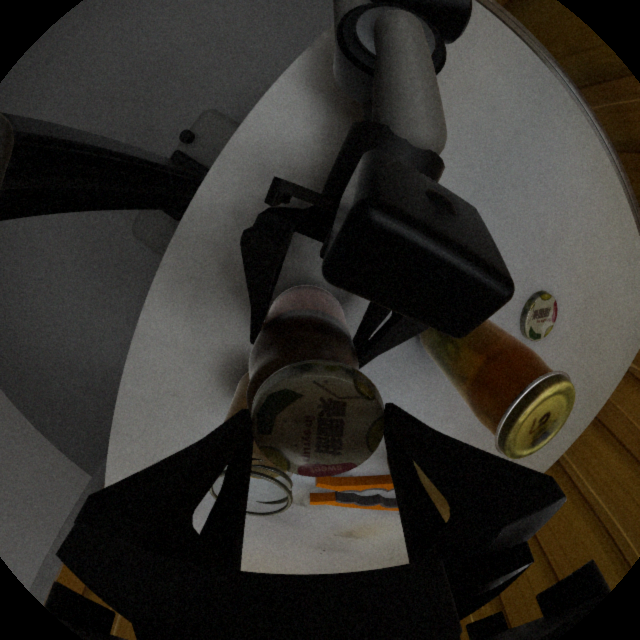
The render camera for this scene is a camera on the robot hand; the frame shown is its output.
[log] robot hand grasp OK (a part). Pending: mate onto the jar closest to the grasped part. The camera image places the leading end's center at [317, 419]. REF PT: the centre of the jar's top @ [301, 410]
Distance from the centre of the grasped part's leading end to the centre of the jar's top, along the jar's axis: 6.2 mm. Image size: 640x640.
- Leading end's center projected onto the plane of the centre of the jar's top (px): [317, 410]
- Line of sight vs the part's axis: 35°
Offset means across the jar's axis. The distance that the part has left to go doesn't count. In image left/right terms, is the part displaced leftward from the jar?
No
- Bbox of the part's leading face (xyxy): [252, 358, 383, 466]
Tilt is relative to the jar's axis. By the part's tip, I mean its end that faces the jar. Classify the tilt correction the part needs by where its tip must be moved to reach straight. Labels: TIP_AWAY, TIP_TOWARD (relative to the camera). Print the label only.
TIP_TOWARD
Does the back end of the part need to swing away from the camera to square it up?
Yes
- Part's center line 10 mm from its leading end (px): [318, 433]
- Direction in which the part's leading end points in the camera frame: [-0.02, -0.24, 0.97]
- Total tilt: 7°
